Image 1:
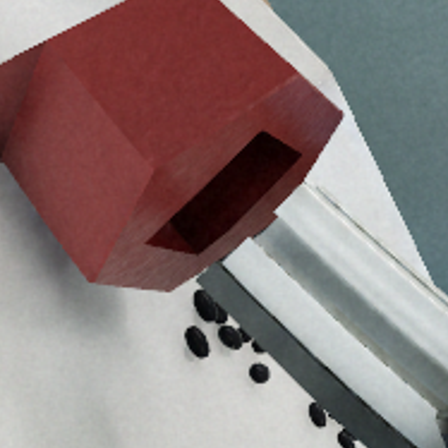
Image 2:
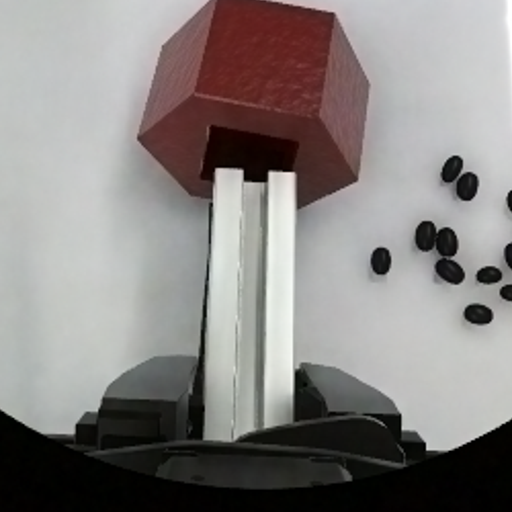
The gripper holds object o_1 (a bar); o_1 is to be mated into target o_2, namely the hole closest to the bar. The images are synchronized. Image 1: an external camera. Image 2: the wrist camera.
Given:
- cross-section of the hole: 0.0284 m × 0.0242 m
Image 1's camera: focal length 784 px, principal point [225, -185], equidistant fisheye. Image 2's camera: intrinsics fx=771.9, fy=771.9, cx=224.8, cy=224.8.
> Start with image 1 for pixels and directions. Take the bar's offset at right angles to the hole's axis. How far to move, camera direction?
2.4 mm toward the camera.

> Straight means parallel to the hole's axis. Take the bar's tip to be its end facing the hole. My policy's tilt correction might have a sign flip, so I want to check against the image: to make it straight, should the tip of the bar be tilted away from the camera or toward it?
The tip should be tilted away from the camera.

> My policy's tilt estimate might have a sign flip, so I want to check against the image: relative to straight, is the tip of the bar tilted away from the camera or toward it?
The tip is tilted toward the camera.
